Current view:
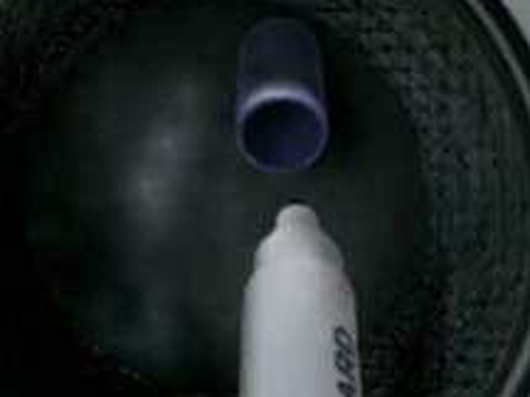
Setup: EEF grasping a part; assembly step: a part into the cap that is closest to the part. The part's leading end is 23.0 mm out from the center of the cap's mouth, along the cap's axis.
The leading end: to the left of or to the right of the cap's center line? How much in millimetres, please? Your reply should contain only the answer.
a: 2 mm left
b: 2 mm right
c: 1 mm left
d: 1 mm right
b
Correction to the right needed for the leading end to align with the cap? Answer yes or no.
no
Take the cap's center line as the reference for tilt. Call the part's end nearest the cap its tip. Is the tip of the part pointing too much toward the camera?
No
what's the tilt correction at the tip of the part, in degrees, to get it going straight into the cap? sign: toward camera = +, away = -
+3°
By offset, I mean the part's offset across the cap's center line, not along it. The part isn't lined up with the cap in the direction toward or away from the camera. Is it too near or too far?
Too near
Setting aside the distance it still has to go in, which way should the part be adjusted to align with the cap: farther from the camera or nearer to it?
Farther
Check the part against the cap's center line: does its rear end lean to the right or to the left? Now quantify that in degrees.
1 degree left
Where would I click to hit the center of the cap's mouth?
(281, 134)
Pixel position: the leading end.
(296, 201)
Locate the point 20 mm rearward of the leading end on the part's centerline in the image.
(297, 275)
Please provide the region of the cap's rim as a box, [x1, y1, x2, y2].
[242, 100, 320, 167]
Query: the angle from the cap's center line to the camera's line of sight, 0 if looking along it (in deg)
32
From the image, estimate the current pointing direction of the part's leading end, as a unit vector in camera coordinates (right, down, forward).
[0.05, -0.56, 0.82]
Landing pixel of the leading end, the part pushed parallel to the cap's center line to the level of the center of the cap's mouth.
(293, 125)
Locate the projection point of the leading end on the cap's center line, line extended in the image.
(284, 211)
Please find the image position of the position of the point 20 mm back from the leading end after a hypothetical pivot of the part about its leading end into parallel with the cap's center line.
(300, 280)
